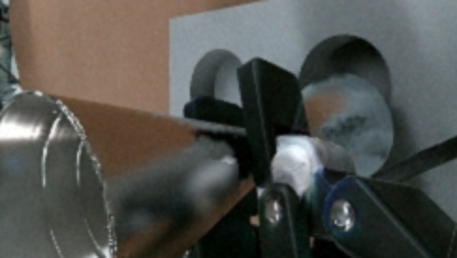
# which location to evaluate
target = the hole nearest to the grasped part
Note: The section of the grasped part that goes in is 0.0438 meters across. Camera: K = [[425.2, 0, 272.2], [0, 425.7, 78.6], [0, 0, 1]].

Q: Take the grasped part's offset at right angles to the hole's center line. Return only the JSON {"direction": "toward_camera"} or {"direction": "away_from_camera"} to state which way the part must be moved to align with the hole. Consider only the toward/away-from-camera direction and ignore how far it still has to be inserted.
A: {"direction": "away_from_camera"}
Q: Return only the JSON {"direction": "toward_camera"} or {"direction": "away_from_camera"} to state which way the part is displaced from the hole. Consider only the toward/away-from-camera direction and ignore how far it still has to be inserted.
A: {"direction": "toward_camera"}
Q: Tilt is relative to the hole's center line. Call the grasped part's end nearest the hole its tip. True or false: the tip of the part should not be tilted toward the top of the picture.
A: True
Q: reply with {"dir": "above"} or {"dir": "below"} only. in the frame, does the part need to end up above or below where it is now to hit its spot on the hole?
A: {"dir": "above"}
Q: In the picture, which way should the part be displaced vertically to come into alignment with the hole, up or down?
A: Up
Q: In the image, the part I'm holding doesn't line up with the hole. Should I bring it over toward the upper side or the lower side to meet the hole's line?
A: upper
